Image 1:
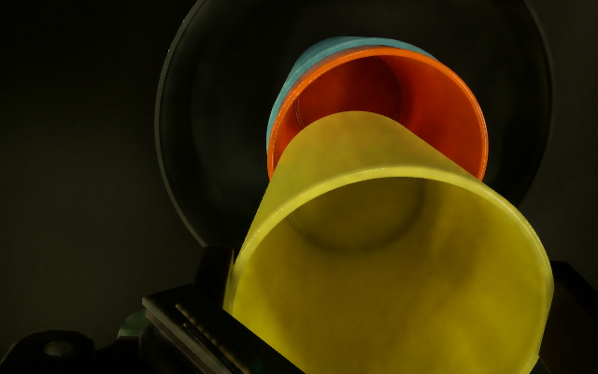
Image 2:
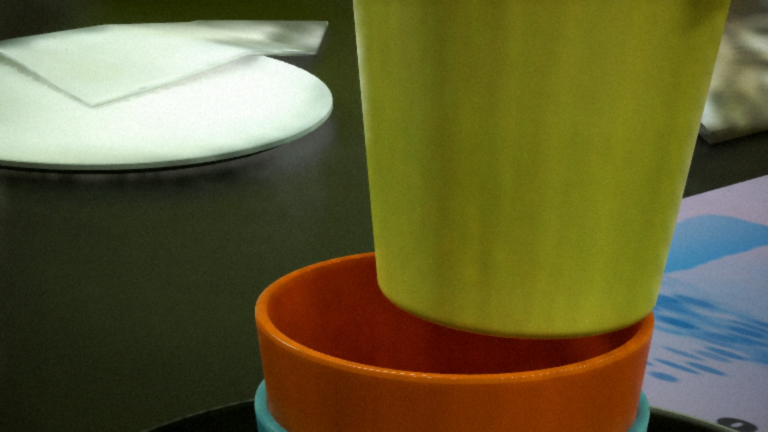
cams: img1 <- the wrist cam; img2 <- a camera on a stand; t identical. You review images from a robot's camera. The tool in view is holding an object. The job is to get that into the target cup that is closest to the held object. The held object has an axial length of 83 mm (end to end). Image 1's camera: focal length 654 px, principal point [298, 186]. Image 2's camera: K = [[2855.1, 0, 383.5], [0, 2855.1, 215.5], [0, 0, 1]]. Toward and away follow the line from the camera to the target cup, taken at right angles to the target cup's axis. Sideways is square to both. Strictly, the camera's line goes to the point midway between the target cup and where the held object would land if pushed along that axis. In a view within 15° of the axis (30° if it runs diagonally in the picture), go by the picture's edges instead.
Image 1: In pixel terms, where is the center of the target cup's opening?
[378, 160]

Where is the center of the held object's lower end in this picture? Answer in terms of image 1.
[351, 185]

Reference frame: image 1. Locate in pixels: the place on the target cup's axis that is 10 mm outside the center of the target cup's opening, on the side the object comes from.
[384, 170]

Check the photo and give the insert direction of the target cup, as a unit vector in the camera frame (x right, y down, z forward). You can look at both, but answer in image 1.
[-0.07, -0.37, 0.93]

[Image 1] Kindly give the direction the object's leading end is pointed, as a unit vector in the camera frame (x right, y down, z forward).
[-0.03, -0.39, 0.92]

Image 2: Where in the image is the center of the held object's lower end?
[516, 295]

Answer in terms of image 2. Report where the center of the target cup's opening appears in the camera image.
[455, 308]

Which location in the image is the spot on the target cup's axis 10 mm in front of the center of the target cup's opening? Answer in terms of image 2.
[456, 259]

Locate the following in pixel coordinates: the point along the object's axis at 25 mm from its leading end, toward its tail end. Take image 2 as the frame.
[525, 173]

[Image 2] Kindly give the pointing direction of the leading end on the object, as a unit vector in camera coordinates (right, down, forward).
[-0.06, 0.95, 0.29]

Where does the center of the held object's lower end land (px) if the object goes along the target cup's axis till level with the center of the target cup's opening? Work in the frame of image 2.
[516, 302]

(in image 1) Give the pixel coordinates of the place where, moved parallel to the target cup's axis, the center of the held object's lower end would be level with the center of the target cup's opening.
[351, 183]

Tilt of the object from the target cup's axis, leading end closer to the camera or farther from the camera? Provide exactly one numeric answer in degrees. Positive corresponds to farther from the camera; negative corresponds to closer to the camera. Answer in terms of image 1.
-0.3

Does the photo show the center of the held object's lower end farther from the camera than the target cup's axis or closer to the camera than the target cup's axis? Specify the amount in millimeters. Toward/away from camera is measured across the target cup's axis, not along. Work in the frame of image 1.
3.6 mm farther

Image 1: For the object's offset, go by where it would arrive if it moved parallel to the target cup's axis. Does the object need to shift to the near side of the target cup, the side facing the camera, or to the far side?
near

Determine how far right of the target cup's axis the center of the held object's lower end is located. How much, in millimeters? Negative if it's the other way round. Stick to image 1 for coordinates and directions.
-12.2

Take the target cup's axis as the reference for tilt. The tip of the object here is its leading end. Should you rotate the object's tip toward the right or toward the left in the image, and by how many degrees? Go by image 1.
Toward the left, 2.5°

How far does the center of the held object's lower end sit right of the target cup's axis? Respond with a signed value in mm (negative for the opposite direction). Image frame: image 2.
+12.0

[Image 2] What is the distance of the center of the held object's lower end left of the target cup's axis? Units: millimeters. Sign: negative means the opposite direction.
-12.0
